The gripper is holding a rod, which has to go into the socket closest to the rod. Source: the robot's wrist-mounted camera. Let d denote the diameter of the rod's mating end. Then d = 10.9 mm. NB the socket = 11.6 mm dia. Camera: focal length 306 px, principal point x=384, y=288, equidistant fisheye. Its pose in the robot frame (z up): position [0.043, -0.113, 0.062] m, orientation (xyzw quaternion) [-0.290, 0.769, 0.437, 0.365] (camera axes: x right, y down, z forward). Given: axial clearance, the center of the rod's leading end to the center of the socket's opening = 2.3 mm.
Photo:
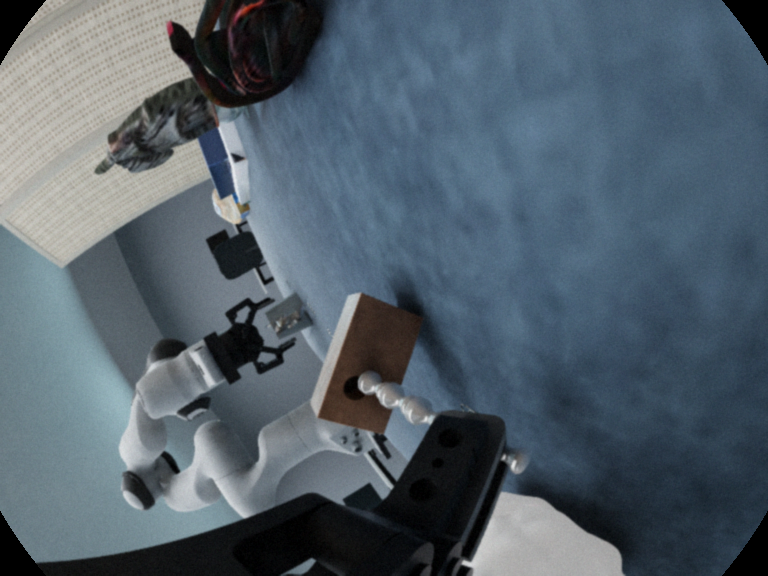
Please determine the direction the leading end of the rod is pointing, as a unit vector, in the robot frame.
[0.66, 0.74, 0.17]

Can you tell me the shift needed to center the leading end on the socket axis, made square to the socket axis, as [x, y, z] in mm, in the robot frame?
[-0.7, 0.3, 5.9]

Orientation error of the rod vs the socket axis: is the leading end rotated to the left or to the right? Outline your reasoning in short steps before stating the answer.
Leading end at x=367, y=381
50 mm back along its center line: x=450, y=426
If it were straight, that would be at x=417, y=413
The difference has a component of 39.0 px to the right
At about 2.74 px/mm, that's 39.0 / 2.74 = 14.2 mm
Its rear end leans asin(14.2 / 50) = 16° that way, so its leading end points to the left
Final answer: Left

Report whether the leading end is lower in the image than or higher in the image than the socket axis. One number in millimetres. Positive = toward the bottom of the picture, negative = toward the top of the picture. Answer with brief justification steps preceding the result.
Leading end at x=367, y=381, socket at x=355, y=388
Gap along the axis ≈ 2.3 mm
Pushed straight in, it lands at x=365, y=380
Its miss has a component of 7.4 px toward the top of the picture
Scale that way ≈ 2.1 px/mm
Offset = 7.4 / 2.1 = 3.5 mm
Final answer: -3.5

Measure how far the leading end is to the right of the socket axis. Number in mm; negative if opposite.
4.8

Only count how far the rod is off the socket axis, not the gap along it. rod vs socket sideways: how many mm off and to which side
4.8 mm, right

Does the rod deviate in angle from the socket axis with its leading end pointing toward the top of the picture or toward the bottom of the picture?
Up

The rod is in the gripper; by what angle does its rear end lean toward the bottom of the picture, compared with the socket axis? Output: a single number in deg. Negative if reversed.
9
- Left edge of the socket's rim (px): x=343, y=389
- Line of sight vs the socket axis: 21°
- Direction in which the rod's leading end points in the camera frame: [-0.60, -0.09, 0.79]
